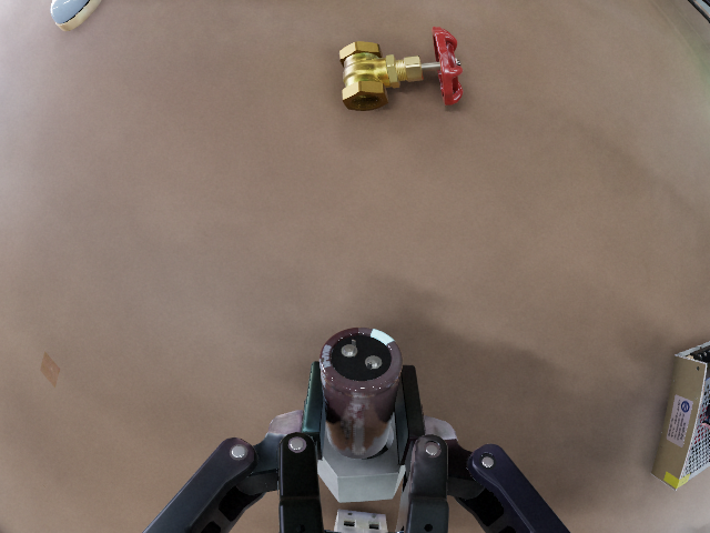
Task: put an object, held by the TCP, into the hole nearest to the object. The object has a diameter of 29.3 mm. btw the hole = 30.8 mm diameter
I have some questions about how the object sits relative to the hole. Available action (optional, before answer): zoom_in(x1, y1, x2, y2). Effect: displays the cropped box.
zoom_in(220, 243, 510, 533)
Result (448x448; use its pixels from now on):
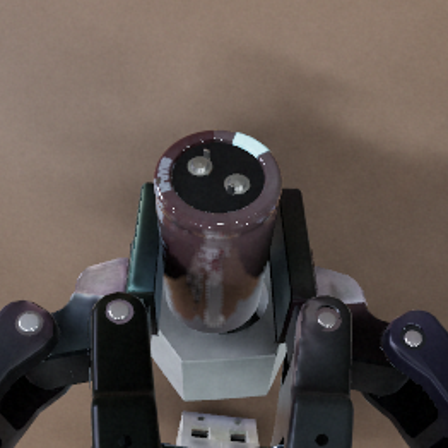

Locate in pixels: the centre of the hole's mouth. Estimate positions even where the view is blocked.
x=221, y=295

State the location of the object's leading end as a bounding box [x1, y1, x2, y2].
[166, 253, 259, 334]

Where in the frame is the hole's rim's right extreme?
x=268, y=296

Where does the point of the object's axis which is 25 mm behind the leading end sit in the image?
x=214, y=253

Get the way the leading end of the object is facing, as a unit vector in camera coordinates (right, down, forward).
[-0.01, 0.81, 0.59]

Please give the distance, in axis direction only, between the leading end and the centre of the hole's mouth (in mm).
10

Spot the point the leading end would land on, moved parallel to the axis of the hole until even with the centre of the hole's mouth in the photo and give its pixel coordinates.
x=212, y=308

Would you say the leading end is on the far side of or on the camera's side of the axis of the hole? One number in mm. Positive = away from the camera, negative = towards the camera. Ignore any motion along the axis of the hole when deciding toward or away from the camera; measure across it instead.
-6

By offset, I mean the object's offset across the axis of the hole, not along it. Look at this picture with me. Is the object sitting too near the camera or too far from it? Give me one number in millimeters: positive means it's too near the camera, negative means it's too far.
+6 mm

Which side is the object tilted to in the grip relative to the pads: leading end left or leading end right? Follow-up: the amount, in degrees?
2 degrees right

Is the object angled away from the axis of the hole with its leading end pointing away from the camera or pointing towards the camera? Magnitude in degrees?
8 degrees away

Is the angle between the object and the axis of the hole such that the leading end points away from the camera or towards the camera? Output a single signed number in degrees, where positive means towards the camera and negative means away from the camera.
-8
